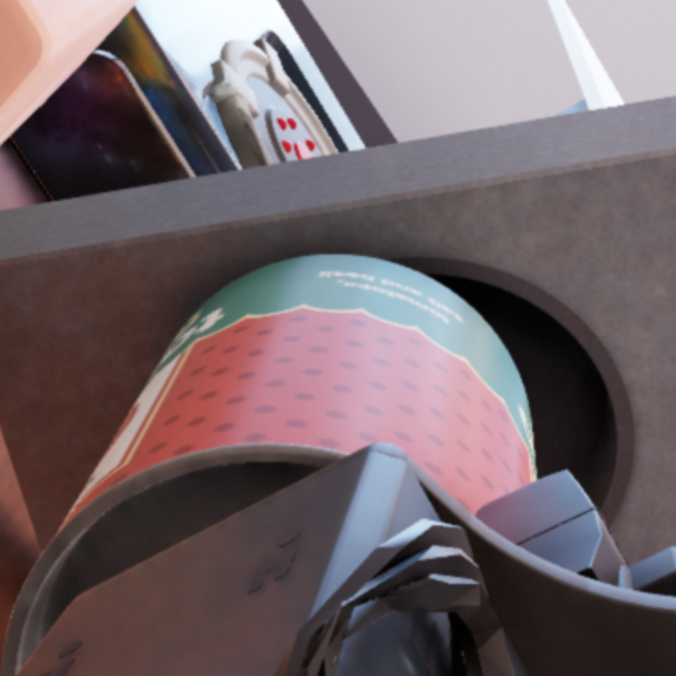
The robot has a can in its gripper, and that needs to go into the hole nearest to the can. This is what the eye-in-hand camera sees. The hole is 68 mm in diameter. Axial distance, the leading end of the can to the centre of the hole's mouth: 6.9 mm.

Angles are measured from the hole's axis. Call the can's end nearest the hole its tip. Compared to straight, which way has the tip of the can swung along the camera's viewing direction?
Away from the camera
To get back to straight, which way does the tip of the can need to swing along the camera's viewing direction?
Toward the camera
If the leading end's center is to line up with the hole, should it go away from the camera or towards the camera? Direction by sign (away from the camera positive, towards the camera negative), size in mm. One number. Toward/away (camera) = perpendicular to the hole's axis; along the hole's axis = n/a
5.8
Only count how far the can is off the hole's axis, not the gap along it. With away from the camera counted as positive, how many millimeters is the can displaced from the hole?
-5.8 mm
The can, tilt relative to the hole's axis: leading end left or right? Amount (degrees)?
2° right
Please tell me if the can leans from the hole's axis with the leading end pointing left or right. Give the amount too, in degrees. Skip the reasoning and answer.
2° right
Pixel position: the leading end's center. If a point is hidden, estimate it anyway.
[339, 437]
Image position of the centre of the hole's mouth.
[421, 449]
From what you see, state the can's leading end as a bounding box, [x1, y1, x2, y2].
[149, 252, 532, 611]
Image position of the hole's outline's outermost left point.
[227, 440]
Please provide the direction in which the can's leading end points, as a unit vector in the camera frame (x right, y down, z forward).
[0.06, -0.25, 0.97]
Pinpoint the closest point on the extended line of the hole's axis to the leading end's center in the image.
[421, 471]
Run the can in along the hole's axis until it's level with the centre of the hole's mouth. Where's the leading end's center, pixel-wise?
[341, 417]
